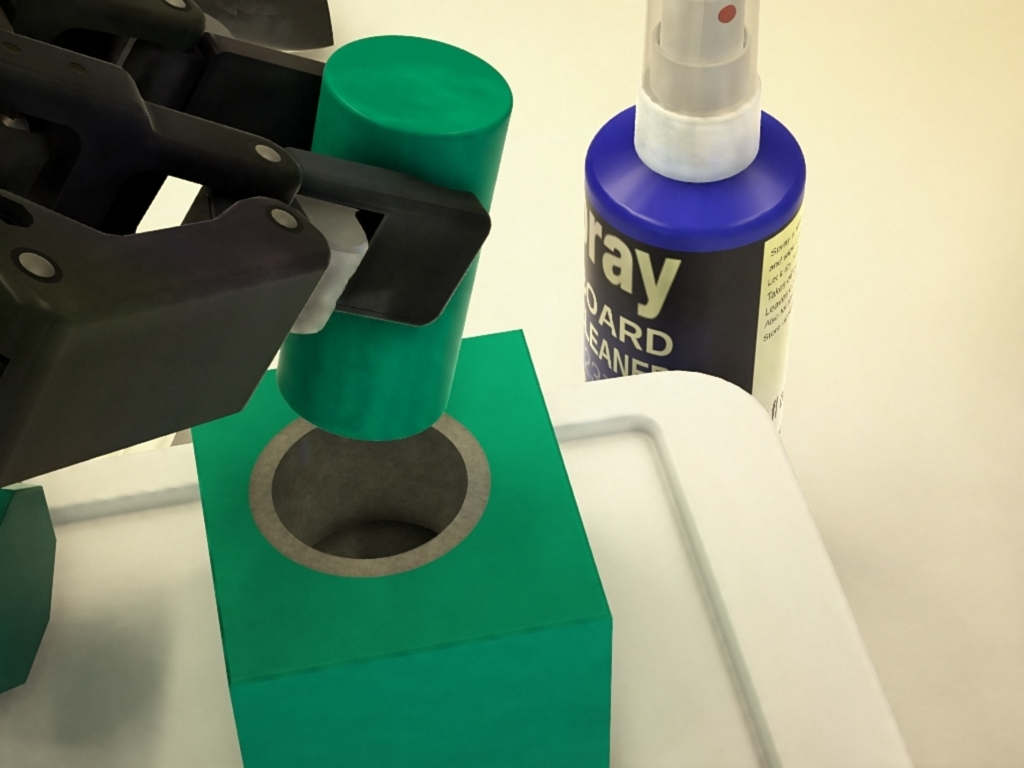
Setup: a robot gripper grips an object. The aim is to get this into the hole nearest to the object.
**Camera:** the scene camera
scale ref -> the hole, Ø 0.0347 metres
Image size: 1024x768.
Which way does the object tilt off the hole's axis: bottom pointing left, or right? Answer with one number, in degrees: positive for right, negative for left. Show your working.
Bottom at (362,387)
50 mm back along its center line: (409,136)
If it were straight, that would be at (339,157)
The difference has a component of 72.3 px right
At about 6.51 px/mm, that's 72.3 / 6.51 = 11.1 mm
Its top leans asin(11.1 / 50) = 13° that way, so its bottom points left
Answer: -13
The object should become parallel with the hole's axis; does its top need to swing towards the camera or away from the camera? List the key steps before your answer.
If it were straight, the object would be seen about 45° from end-on
It's seen about 52° from end-on
Its top leans 52 - 45 = 7° away from the camera, so its bottom points towards the camera
Answer: towards
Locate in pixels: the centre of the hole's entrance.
(369,483)
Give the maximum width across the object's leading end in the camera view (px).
174
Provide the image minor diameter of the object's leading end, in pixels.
106
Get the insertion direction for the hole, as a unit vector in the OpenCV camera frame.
[0.02, 0.70, 0.71]
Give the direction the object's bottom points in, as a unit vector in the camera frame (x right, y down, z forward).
[-0.19, 0.78, 0.60]
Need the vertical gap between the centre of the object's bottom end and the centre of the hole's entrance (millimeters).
23.8
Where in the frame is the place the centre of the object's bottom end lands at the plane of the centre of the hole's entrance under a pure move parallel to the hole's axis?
(371,481)
